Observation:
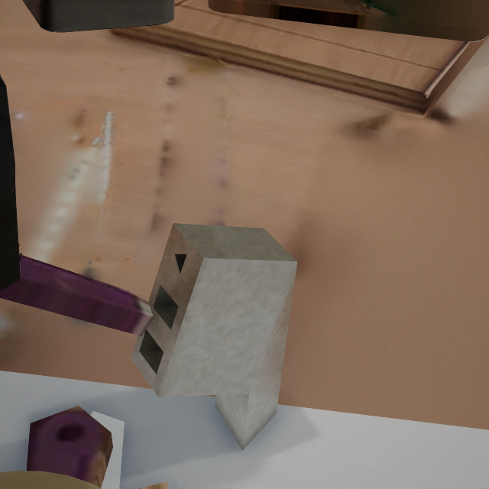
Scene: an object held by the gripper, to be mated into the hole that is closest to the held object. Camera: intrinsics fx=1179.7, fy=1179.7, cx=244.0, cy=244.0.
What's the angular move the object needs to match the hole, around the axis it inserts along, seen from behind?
5 degrees counterclockwise

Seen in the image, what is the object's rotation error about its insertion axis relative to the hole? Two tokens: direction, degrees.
clockwise 5

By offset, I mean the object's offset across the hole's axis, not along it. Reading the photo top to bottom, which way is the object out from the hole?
Toward the bottom

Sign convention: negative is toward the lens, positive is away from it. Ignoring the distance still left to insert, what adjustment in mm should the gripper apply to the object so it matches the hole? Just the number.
-4.3

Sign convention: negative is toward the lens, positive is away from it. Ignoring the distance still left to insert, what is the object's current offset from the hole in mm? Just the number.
4.3

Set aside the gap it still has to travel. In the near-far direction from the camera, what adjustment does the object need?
Move it nearer the camera.

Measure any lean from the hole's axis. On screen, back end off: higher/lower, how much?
Higher, 15°

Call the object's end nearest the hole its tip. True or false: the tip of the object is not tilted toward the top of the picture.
True

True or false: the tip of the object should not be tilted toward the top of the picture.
False
